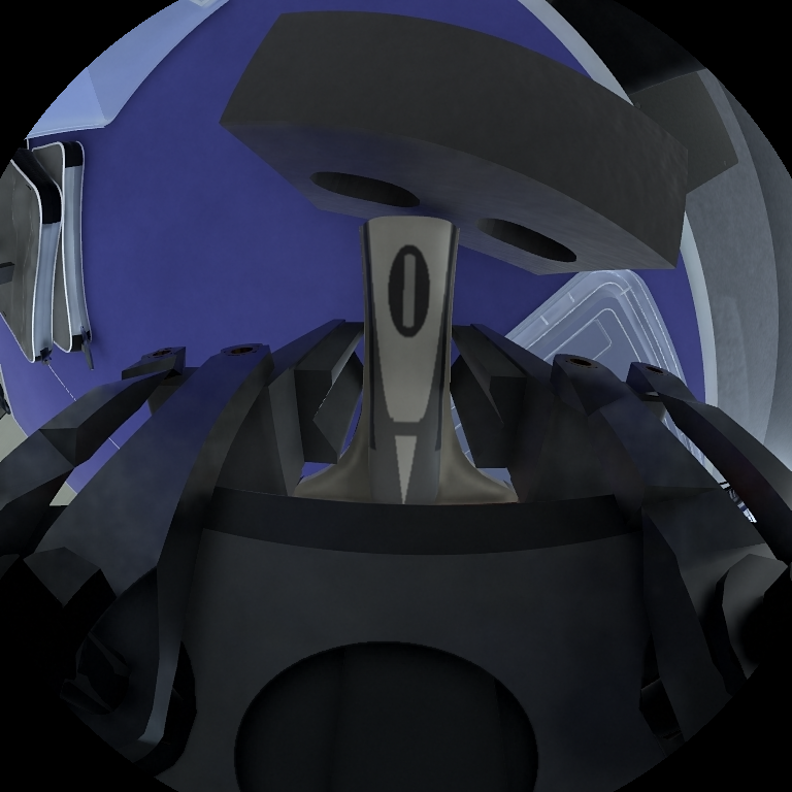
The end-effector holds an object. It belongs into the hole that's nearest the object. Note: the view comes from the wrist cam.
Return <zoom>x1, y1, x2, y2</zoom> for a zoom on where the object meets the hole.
<zoom>180, 100, 650, 570</zoom>
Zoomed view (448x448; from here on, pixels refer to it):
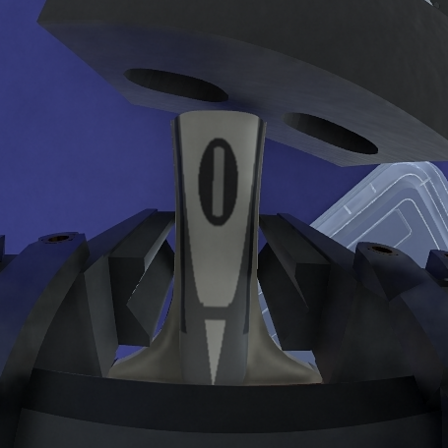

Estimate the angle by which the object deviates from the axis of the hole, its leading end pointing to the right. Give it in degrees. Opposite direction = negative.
-13

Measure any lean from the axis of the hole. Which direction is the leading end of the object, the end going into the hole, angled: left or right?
left

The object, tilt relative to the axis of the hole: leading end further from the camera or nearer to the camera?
further

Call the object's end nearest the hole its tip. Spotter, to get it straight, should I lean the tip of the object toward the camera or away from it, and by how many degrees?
Toward the camera, 12°

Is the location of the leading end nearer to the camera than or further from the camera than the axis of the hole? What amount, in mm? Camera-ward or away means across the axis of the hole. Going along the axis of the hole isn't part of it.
3.2 mm further

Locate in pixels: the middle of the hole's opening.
(175, 85)

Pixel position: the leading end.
(218, 122)

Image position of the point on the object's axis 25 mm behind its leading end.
(217, 185)

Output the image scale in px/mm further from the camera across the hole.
0.8

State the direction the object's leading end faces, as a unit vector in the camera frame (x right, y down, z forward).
[0.02, -0.99, -0.15]

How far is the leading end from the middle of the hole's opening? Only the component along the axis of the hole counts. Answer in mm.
8.7 mm

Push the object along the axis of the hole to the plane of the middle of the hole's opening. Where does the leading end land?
(224, 101)
